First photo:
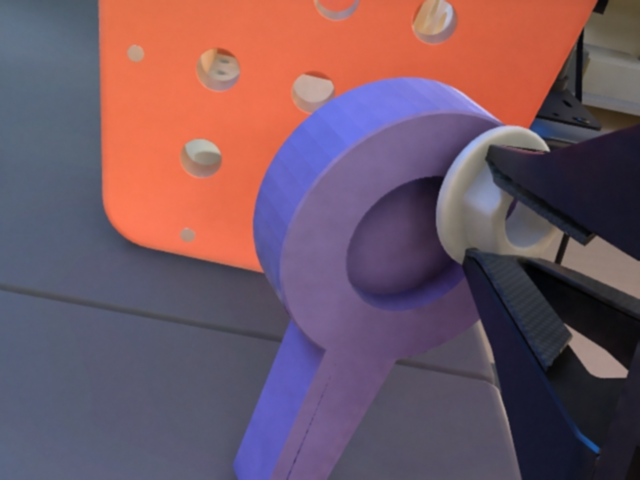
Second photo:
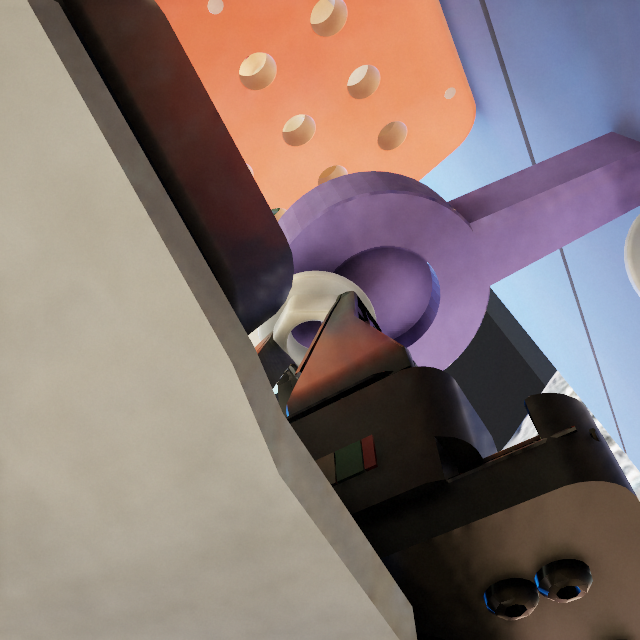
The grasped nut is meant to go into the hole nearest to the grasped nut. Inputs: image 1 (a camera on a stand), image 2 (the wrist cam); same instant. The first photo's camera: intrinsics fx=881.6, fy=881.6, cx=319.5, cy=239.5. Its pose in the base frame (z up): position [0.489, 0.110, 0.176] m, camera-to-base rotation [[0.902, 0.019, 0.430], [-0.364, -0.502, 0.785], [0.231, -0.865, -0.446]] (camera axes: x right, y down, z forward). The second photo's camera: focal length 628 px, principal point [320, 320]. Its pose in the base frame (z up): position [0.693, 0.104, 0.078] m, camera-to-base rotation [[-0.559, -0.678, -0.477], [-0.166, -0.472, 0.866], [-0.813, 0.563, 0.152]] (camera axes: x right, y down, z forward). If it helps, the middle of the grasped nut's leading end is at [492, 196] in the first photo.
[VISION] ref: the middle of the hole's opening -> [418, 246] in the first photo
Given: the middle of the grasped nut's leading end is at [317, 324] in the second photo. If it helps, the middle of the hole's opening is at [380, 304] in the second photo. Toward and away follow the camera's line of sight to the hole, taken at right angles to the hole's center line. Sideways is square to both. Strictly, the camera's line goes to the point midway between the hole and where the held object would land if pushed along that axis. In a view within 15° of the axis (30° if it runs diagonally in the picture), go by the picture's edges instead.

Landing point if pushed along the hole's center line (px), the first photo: [477, 183]
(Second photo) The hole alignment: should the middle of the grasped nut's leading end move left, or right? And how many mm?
Right, 18.9 mm
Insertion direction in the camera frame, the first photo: [-0.36, -0.50, 0.78]
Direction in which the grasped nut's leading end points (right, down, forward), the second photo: [0.05, -0.45, 0.89]
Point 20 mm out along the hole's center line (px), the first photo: [459, 293]
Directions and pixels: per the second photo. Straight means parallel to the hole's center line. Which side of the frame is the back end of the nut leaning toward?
Left
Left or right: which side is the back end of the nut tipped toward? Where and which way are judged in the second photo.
Left
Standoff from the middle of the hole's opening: 6.8 mm
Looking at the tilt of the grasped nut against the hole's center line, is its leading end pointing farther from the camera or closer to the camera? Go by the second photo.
Farther
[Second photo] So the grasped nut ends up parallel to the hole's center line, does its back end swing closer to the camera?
No
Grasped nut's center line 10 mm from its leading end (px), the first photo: [524, 211]
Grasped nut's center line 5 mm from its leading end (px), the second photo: [316, 332]
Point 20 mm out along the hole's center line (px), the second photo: [399, 338]
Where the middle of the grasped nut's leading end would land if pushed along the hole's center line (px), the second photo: [313, 313]
